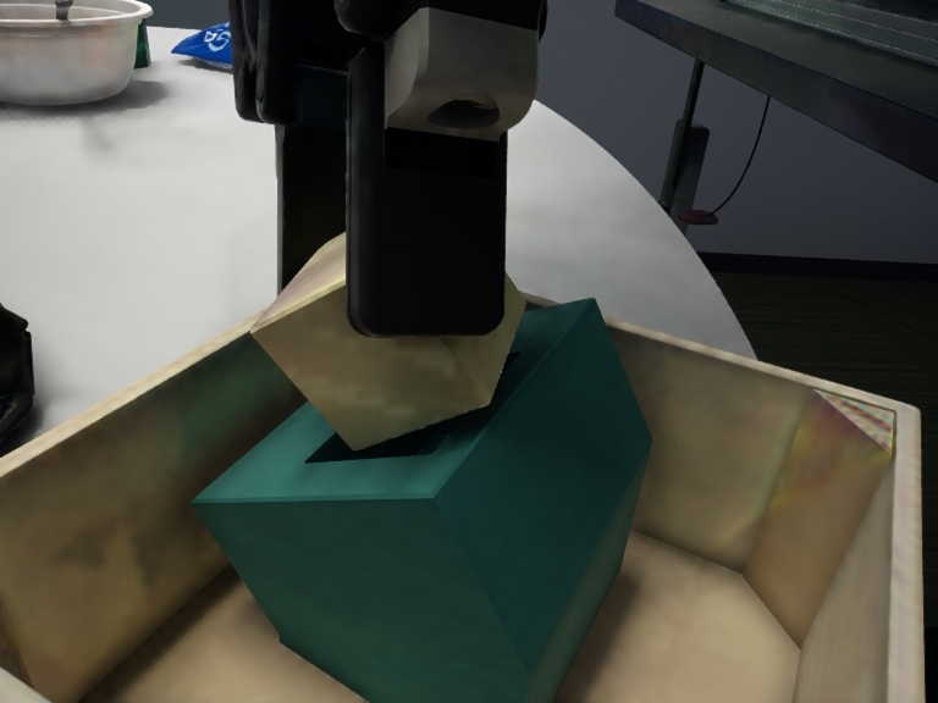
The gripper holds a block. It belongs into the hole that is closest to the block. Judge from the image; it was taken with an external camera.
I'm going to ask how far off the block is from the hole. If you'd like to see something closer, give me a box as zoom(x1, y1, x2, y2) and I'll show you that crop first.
zoom(200, 180, 670, 650)
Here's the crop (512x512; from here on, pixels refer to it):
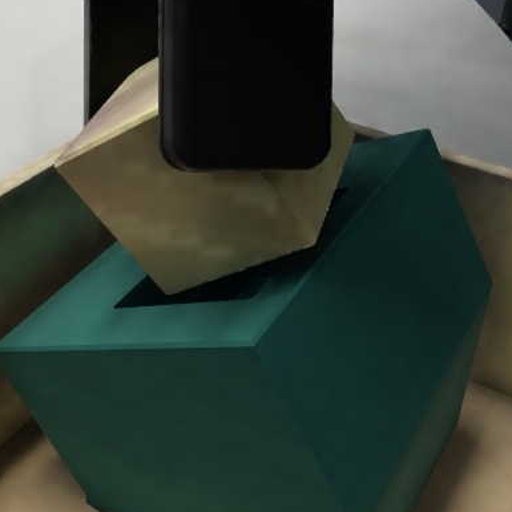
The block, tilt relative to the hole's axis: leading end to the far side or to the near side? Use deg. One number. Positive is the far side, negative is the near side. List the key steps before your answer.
If it were straight, the block would be seen about 71° from end-on
It's seen about 67° from end-on
Its tail end leans 71 - 67 = 4° to the near side, so its leading end points to the far side
Answer: 4
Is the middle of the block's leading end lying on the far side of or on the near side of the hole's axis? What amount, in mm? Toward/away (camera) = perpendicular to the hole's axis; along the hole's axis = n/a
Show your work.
Leading end at (265, 214), hole at (232, 247)
Gap along the axis ≈ 4.8 mm
Pushed straight in, it lands at (277, 238)
Its miss has a component of 13.6 px to the near side
Scale that way ≈ 2.15 px/mm
Offset = 13.6 / 2.15 = 6.3 mm
Answer: near side, 6.3 mm
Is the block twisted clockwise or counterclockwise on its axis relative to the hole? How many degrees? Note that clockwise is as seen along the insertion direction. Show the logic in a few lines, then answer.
Across its leading end, its midline runs from (198, 240) to (339, 185)
Matched to the hole, that would run from (205, 229) to (334, 196)
So it's rolled about 11° counterclockwise
Answer: counterclockwise, 11°
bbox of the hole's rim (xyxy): [110, 186, 350, 308]
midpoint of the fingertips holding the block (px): (193, 173)
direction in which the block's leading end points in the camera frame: [0.55, 0.74, 0.38]
